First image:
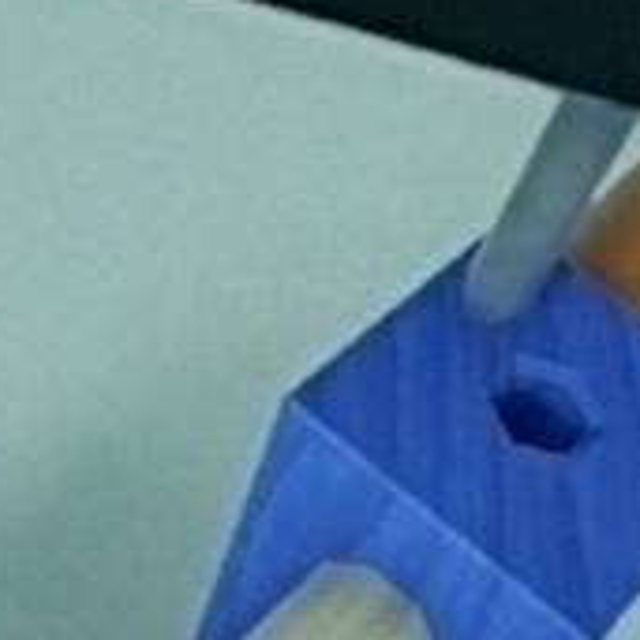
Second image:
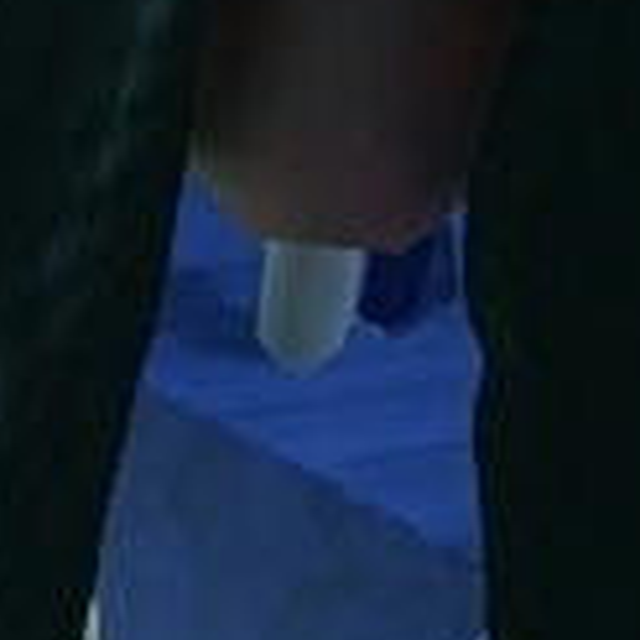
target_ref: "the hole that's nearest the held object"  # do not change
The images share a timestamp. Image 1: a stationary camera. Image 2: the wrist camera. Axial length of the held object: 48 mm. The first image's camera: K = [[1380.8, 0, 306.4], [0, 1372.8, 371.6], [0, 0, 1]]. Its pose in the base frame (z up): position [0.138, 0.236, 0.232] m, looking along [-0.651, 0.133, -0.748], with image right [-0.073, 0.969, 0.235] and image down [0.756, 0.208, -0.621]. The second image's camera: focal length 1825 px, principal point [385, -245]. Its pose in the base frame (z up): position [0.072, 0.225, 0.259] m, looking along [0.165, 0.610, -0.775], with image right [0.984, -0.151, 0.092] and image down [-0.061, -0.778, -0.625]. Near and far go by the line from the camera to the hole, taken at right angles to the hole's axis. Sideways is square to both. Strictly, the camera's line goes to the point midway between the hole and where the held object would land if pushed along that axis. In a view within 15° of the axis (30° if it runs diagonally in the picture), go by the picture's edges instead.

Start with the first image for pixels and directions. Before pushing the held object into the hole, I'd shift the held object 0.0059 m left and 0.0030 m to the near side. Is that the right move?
No. That move goes the wrong way. Move the held object 0.0059 m right and 0.0030 m to the near side. Then guide it straight in.
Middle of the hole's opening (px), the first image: [545, 406]
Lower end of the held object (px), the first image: [481, 318]
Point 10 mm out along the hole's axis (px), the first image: [612, 295]
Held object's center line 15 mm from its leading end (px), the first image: [582, 138]
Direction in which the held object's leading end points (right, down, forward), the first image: [-0.26, 0.61, 0.75]
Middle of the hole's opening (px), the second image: [385, 262]
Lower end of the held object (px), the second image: [297, 349]
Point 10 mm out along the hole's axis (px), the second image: [405, 173]
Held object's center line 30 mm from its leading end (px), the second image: [350, 11]
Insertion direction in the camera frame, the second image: [-0.09, 0.62, 0.78]
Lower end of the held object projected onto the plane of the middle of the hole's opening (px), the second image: [296, 358]
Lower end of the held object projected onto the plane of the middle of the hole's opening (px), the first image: [475, 329]

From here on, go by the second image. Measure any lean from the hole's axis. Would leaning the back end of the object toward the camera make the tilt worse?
No

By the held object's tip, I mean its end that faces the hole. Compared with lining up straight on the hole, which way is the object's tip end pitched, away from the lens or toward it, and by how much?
Toward the lens, 2°
